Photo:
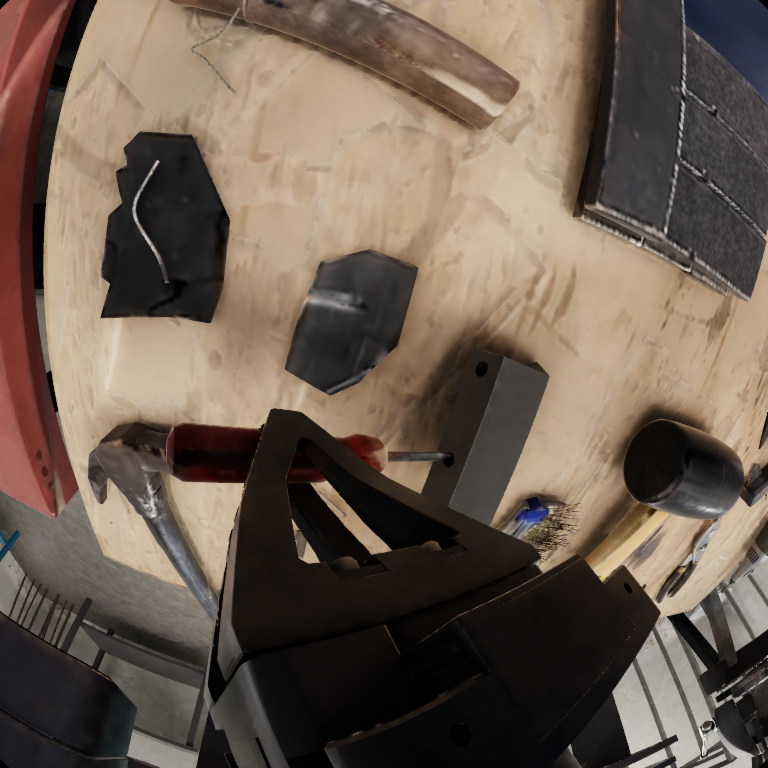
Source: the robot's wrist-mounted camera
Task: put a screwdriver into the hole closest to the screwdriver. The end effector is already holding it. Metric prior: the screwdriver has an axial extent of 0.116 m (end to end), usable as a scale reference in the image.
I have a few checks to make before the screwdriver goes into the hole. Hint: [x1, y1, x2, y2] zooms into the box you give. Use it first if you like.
[400, 410, 500, 510]
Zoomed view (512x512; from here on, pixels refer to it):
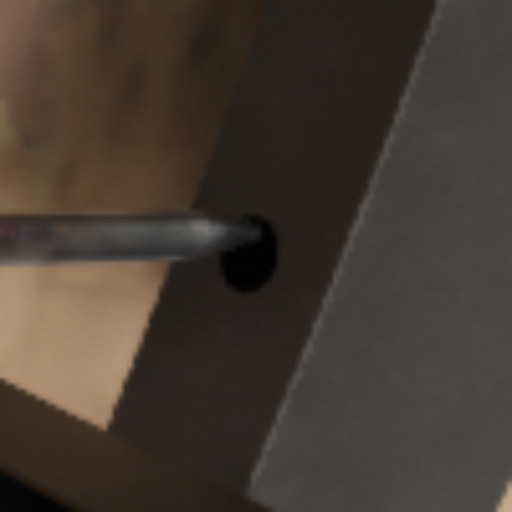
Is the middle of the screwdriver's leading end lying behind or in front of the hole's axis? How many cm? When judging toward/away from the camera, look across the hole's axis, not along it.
in front, 0.34 cm
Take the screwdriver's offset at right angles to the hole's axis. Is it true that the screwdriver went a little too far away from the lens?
No
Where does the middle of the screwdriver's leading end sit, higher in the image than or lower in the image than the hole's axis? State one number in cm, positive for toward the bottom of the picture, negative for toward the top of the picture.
-0.20
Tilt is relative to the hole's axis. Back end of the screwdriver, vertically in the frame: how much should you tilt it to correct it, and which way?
4.7°, up
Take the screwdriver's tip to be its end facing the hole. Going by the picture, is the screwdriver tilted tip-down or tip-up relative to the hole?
tip-up
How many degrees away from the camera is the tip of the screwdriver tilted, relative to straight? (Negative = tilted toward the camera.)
2.2°
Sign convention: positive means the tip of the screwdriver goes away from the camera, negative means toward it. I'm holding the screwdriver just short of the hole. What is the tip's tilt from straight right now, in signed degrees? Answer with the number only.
2.2
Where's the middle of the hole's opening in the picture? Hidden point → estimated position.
x=249, y=254
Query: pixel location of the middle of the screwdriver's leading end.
x=256, y=232
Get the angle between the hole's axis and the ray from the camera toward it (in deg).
44.0°
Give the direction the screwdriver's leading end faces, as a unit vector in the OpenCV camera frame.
[0.79, 0.11, 0.60]
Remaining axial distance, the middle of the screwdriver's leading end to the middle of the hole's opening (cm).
0.28 cm
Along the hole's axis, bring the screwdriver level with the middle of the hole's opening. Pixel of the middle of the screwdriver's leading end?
x=278, y=234
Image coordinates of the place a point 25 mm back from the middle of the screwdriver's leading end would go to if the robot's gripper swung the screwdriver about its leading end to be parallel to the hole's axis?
x=39, y=211
